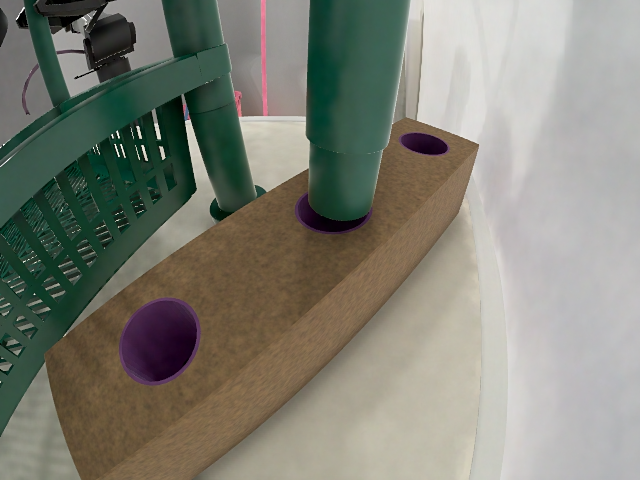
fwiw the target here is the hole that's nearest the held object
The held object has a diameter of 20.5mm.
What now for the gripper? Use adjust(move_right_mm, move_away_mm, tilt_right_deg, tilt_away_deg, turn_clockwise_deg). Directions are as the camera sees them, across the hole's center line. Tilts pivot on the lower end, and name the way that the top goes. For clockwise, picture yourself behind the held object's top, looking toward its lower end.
adjust(-2.0, 1.0, -5, -1, 0)
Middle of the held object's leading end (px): [340, 200]
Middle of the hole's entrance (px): [333, 206]
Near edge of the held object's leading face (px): [340, 221]
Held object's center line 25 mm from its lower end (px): [349, 117]
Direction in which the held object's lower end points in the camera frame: [-0.05, 0.71, 0.70]
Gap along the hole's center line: 3.3 mm
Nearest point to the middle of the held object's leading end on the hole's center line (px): [333, 198]
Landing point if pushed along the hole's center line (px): [340, 209]
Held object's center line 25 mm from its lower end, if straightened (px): [339, 117]
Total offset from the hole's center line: 2.2 mm
